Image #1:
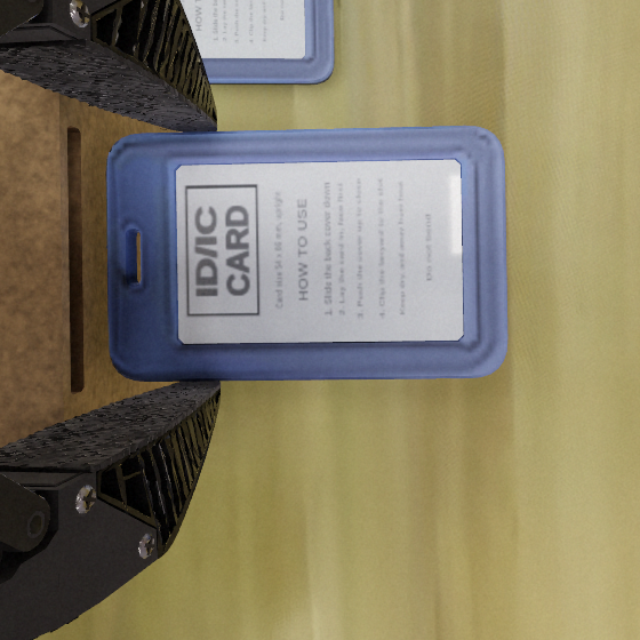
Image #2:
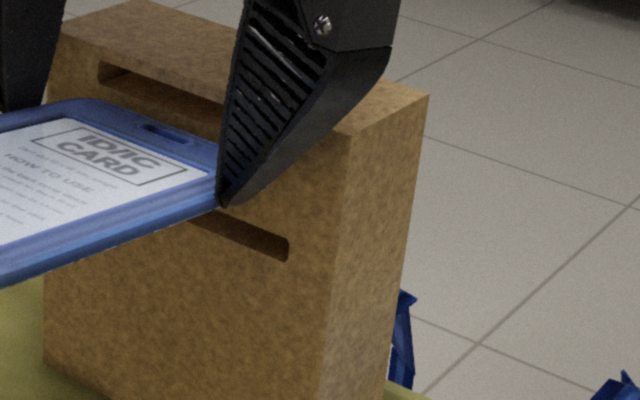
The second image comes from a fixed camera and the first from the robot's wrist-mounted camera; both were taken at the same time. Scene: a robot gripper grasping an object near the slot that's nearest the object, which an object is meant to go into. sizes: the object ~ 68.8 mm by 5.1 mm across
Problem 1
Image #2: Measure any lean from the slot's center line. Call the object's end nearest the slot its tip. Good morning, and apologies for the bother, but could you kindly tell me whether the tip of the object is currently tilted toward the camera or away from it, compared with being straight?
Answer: Away
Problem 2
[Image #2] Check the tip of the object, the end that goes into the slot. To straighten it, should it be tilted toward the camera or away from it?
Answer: Toward the camera
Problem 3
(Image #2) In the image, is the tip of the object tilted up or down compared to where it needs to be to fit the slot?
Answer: down
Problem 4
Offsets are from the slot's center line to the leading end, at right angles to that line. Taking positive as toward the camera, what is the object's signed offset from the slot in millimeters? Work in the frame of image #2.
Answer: -4.0 mm
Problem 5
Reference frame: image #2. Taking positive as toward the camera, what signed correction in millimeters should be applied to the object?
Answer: +4.0 mm
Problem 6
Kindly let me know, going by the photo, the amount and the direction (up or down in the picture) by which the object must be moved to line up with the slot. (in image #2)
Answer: Up, 6.3 mm
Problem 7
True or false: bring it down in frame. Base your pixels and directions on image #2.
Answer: False
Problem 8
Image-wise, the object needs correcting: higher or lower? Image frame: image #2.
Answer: Higher
